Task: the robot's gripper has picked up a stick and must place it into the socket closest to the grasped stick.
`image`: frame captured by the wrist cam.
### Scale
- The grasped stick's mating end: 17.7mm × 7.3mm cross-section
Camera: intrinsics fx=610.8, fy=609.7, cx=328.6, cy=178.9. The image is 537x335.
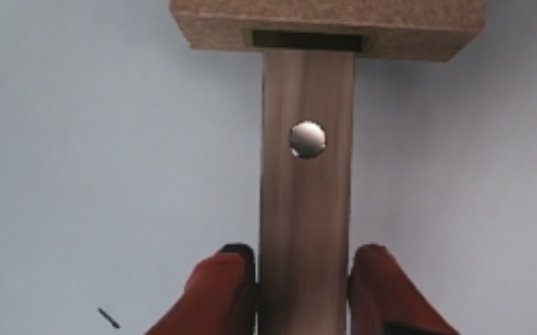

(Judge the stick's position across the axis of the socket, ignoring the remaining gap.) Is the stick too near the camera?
No
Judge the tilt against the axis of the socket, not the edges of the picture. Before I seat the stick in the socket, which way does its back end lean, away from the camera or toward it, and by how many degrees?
Away from the camera, by 7 degrees.
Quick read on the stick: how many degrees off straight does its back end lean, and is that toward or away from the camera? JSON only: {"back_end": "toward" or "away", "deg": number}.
{"back_end": "away", "deg": 7}
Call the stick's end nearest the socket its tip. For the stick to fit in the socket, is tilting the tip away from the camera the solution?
Yes
